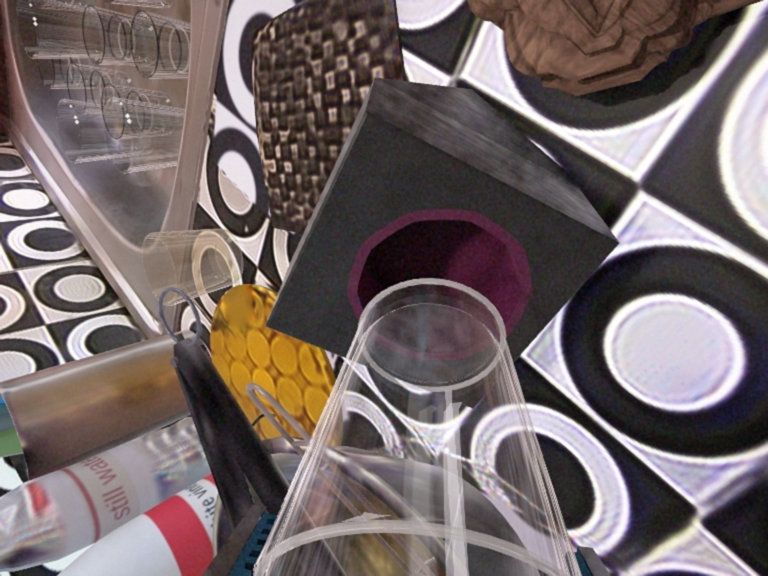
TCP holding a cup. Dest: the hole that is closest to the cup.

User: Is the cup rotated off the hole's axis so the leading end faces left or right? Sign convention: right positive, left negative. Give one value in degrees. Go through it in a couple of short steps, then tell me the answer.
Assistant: Leading end at (430, 337)
50 mm back along its center line: (424, 459)
If it were straight, that would be at (437, 456)
The difference has a component of 13.6 px left
At about 3.71 px/mm, that's 13.6 / 3.71 = 3.7 mm
Its tail end leans asin(3.7 / 50) = 4° that way, so its leading end points right
=> 4

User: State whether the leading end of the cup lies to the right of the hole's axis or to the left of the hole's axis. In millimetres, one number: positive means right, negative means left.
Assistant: -4.1

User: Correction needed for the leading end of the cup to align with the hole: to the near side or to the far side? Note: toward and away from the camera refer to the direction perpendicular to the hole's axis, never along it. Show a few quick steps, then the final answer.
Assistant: Leading end at (430, 337), hole at (438, 292)
Gap along the axis ≈ 13.2 mm
Pushed straight in, it lands at (429, 315)
Its miss has a component of 22.2 px to the far side
Scale that way ≈ 2.2 px/mm
Offset = 22.2 / 2.2 = 10.1 mm
=> Near side

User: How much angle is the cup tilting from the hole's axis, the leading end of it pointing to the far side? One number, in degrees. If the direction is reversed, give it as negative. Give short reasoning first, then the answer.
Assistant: Leading end at (430, 337)
50 mm back along its center line: (424, 459)
If it were straight, that would be at (437, 456)
The difference has a component of 2.5 px to the far side
At about 2.38 px/mm, that's 2.5 / 2.38 = 1.1 mm
Its tail end leans asin(1.1 / 50) = 1° that way, so its leading end points to the near side
=> -1
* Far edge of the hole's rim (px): (442, 354)
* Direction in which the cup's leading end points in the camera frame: [0.11, -0.58, 0.81]
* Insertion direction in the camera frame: [0.04, -0.55, 0.83]
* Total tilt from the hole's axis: 4 degrees
